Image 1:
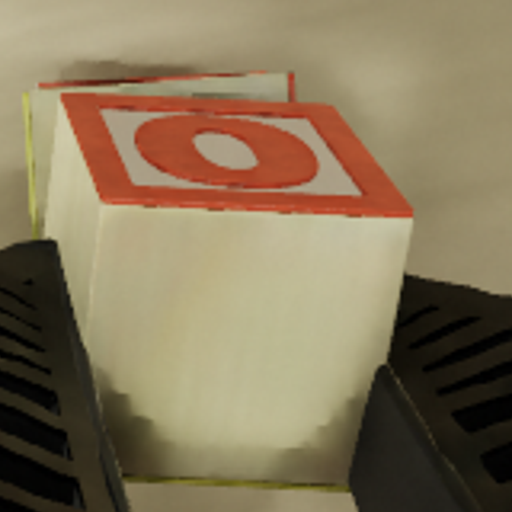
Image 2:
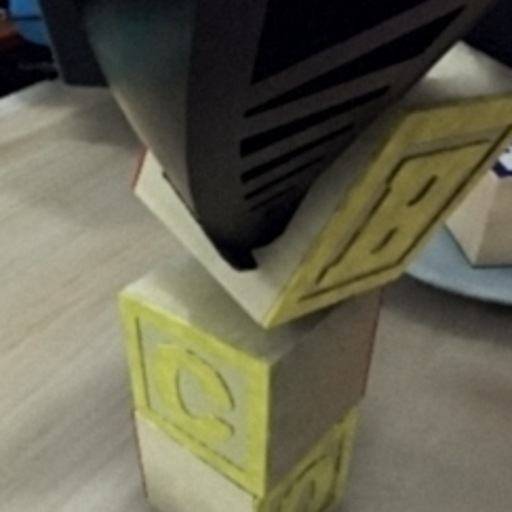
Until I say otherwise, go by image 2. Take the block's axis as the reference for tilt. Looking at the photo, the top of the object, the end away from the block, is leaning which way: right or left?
right

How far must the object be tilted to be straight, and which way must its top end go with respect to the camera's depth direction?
6 degrees, top end away from the camera

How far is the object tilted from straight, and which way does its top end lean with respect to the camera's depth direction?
6 degrees, top end toward the camera

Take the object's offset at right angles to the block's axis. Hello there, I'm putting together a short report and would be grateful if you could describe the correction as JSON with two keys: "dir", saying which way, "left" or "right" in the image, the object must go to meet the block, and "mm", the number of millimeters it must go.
{"dir": "left", "mm": 2.0}

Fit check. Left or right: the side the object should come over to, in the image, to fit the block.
Left

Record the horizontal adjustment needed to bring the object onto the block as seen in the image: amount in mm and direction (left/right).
2.0 mm left

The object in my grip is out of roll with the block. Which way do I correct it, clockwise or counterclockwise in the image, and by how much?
Counterclockwise, by 9°.

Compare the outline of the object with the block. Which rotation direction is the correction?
Counterclockwise
